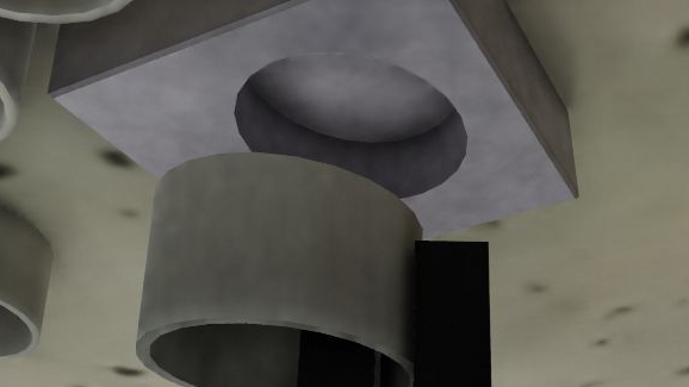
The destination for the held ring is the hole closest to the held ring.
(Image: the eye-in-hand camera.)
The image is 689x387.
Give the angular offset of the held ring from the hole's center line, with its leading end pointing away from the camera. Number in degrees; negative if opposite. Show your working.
If it were straight, the held ring would be seen about 59° from end-on
It's seen about 64° from end-on
Its back end leans 64 - 59 = 5° farther from the camera, so its leading end points closer to the camera
Answer: -5
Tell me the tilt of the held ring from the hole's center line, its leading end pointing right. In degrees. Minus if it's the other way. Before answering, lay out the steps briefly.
Leading end at [293, 222]
10 mm back along its center line: [289, 303]
If it were straight, that would be at [291, 300]
The difference has a component of 2.5 px left
At about 9.13 px/mm, that's 2.5 / 9.13 = 0.3 mm
Its back end leans asin(0.3 / 10) = 2° that way, so its leading end points right
Answer: 2
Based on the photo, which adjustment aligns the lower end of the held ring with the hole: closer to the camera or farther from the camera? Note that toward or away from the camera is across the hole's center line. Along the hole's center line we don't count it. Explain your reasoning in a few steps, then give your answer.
Leading end at [293, 222], hole at [354, 134]
Gap along the axis ≈ 21.1 mm
Pushed straight in, it lands at [298, 77]
Its miss has a component of 55.9 px closer to the camera
Scale that way ≈ 4.72 px/mm
Offset = 55.9 / 4.72 = 11.8 mm
Answer: farther
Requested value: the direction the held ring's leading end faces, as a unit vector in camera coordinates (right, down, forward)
[0.01, -0.91, 0.40]
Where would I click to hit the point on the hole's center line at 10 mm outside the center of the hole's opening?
[354, 196]
